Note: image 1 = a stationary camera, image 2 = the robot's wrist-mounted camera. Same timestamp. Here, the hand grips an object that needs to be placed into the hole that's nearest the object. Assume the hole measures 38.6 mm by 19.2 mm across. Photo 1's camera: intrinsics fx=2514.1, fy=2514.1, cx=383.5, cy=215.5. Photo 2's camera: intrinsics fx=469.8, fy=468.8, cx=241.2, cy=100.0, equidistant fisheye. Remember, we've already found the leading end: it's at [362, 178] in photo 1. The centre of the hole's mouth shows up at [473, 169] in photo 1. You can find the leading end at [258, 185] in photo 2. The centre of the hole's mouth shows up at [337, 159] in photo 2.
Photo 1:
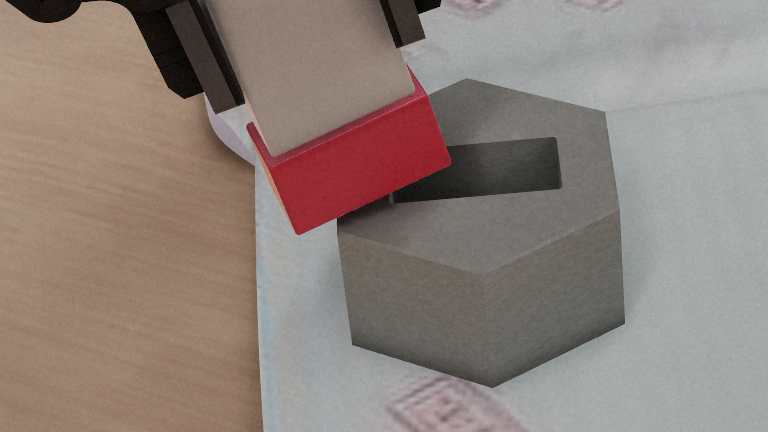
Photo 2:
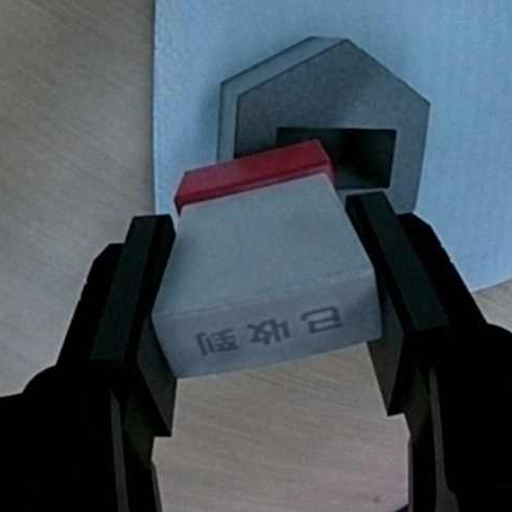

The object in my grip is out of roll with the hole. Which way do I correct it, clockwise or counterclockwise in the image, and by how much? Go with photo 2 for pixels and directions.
Clockwise, by 18°.
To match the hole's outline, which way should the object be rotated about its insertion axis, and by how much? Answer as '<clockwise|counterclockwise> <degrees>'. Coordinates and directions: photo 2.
clockwise 18
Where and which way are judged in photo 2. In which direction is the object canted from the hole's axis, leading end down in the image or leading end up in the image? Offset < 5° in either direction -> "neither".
neither
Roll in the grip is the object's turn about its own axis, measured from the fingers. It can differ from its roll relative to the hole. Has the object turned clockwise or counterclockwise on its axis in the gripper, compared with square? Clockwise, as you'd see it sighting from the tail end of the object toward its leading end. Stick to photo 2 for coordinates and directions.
counterclockwise
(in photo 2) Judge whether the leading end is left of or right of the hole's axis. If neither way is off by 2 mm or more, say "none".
left
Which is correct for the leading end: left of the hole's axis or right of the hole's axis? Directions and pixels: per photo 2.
left
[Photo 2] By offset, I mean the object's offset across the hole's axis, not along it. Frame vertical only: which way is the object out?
Toward the bottom
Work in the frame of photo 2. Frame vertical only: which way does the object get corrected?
Toward the top
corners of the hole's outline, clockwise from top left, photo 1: [387, 151], [556, 136], [562, 188], [389, 203]
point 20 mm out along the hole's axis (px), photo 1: [467, 98]
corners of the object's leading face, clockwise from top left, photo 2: [182, 170], [317, 138], [331, 199], [201, 229]
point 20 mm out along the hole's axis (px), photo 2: [365, 179]
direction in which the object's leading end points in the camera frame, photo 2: [0.01, -0.17, 0.99]
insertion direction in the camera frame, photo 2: [-0.18, -0.15, 0.97]
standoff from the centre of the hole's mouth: 5.1 mm
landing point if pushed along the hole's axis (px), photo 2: [254, 180]
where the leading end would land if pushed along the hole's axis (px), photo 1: [364, 196]
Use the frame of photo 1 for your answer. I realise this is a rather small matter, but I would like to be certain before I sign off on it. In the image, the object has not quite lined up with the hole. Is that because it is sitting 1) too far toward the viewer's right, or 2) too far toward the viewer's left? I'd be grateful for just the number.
2
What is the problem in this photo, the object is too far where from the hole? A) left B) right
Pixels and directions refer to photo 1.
A
